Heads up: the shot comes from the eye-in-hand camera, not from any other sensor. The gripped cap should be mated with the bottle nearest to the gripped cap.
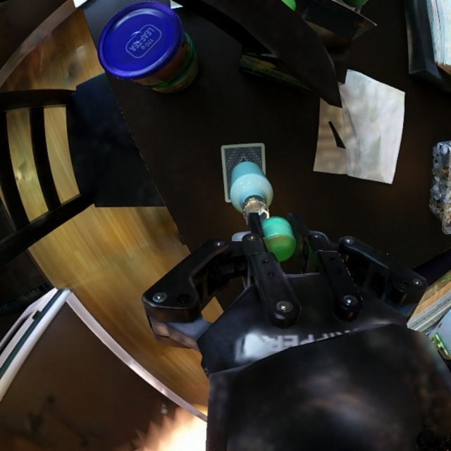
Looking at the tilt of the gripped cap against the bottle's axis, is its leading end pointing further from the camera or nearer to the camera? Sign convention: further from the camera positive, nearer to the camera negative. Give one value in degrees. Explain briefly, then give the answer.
If it were straight, the gripped cap would be seen about 28° from end-on
It's seen about 35° from end-on
Its rear end leans 35 - 28 = 7° further from the camera, so its leading end points nearer to the camera
=> -7
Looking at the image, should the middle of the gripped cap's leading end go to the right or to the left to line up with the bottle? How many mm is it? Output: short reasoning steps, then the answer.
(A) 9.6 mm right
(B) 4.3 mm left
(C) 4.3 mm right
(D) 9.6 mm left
Leading end at (273, 231), bottle at (257, 218)
Gap along the axis ≈ 27.3 mm
Pushed straight on, it lands at (268, 217)
Its miss has a component of 11.5 px to the right
Scale that way ≈ 1.2 px/mm
Offset = 11.5 / 1.2 = 9.6 mm
=> D
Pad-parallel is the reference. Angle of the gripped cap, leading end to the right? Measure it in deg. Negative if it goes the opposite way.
0
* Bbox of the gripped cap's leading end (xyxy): [256, 216, 291, 245]
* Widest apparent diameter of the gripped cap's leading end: 35 px
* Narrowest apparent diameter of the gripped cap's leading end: 29 px
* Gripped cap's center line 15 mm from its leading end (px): (277, 244)
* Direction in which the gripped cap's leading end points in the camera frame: [0.02, -0.53, 0.85]
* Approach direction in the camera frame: [0.04, -0.41, 0.91]
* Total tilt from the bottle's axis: 8°
